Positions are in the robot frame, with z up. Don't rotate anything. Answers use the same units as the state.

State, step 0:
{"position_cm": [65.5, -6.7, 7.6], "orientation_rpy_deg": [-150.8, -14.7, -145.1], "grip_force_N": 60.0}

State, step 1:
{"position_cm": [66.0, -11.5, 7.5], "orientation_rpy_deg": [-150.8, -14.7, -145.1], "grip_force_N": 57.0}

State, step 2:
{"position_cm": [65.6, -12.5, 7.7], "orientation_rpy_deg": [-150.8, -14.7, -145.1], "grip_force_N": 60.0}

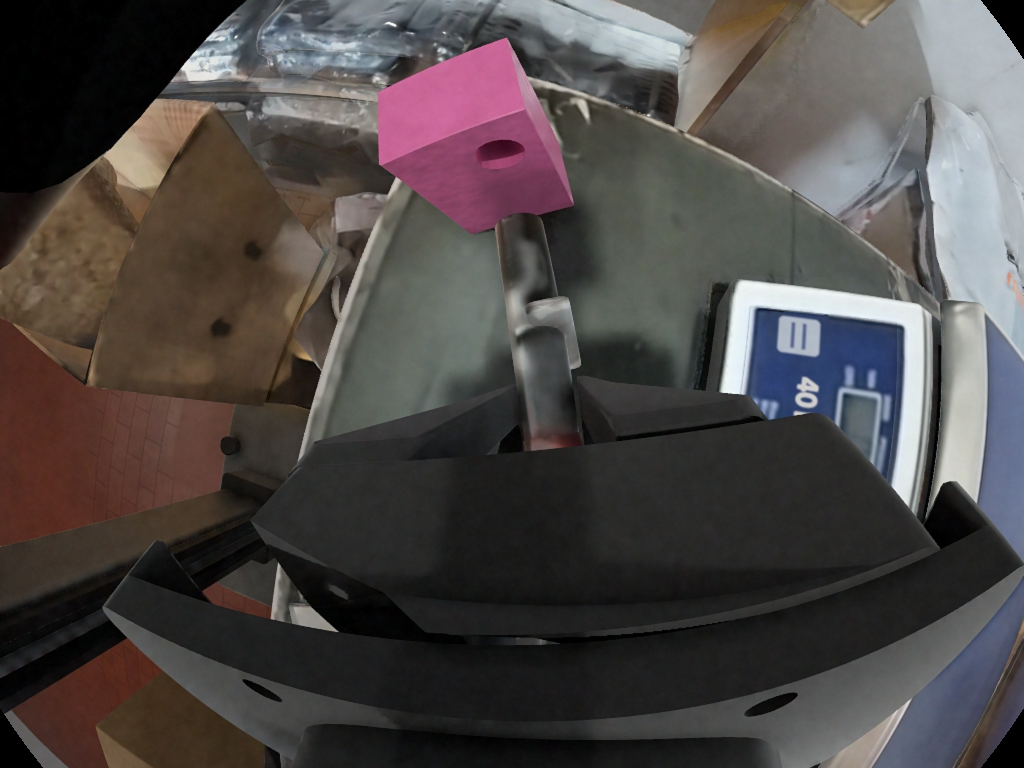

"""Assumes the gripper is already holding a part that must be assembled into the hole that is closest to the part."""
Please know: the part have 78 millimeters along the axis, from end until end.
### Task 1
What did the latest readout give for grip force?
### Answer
60.0 N
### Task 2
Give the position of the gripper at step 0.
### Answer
[65.5, -6.7, 7.6]
